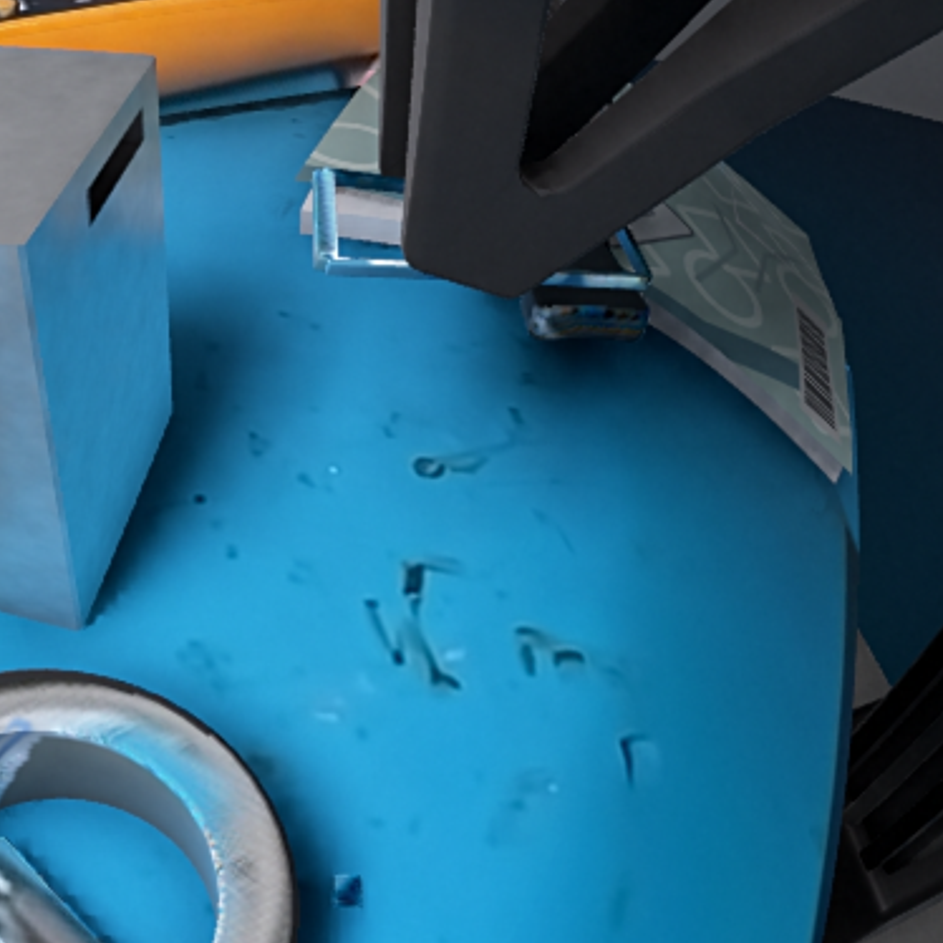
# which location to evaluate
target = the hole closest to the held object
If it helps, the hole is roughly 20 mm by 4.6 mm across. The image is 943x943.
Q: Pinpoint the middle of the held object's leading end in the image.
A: (313, 216)
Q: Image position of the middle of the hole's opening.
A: (117, 163)
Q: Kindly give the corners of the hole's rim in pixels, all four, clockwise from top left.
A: (141, 109), (143, 141), (91, 224), (88, 189)
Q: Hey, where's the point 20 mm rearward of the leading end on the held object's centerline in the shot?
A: (484, 241)
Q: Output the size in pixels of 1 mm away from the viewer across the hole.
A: 2.5
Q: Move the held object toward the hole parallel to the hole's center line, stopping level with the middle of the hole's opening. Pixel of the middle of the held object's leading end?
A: (108, 192)
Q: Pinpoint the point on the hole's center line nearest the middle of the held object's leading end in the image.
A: (319, 185)
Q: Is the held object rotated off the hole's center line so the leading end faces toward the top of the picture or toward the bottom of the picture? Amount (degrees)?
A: 1° up
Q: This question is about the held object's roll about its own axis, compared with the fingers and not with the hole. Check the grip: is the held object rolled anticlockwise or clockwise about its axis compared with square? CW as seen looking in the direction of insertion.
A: anticlockwise
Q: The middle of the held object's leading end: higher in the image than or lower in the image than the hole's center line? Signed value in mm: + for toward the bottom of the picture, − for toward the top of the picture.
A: 3.5
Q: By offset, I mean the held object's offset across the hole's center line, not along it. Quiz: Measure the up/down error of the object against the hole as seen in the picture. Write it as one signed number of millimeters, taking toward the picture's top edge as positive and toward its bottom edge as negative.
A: -3.5 mm
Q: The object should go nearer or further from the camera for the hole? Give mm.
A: Further, 2.4 mm.
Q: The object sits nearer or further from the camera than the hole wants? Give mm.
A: Nearer, 2.4 mm.
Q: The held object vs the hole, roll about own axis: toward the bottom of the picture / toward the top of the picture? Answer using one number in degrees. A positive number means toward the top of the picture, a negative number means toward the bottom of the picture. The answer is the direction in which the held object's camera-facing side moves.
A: -7
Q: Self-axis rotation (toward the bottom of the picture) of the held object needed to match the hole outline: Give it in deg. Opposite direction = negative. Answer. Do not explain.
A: -7
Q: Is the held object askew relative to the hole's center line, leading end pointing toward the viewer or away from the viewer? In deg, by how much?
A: 13° toward
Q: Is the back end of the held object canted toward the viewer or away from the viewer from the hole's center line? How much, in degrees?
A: 13° away
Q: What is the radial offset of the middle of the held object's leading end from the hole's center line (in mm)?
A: 4.2
